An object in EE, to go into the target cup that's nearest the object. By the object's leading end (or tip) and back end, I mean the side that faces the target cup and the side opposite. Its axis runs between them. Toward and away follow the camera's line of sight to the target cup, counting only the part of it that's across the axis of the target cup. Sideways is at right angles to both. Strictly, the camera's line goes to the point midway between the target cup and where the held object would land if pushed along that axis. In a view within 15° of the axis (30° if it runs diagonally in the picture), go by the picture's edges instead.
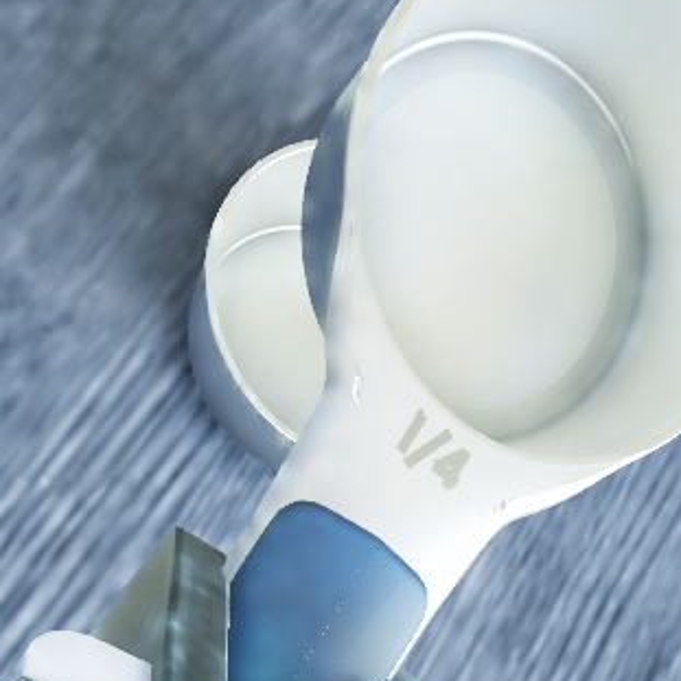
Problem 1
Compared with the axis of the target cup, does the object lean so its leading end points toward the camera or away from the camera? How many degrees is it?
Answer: away, 11°
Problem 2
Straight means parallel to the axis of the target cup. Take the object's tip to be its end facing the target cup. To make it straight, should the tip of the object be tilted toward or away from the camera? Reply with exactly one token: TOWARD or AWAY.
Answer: TOWARD
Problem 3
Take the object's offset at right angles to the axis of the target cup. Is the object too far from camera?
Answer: No
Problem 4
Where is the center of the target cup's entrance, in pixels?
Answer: [366, 303]
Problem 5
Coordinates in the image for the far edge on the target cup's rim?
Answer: [465, 218]
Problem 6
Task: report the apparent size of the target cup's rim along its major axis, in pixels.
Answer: 328 px
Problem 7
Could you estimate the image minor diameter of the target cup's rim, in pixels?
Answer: 271 px
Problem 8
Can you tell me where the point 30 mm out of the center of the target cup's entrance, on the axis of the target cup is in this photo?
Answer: [441, 235]
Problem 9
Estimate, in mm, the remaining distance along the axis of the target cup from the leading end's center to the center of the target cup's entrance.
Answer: 57.5 mm
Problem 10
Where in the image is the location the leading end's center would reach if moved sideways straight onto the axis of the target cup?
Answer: [536, 148]
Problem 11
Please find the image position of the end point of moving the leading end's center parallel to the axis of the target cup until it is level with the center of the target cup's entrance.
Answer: [322, 379]
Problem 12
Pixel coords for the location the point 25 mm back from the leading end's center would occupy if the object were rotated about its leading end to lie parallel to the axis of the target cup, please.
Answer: [596, 153]
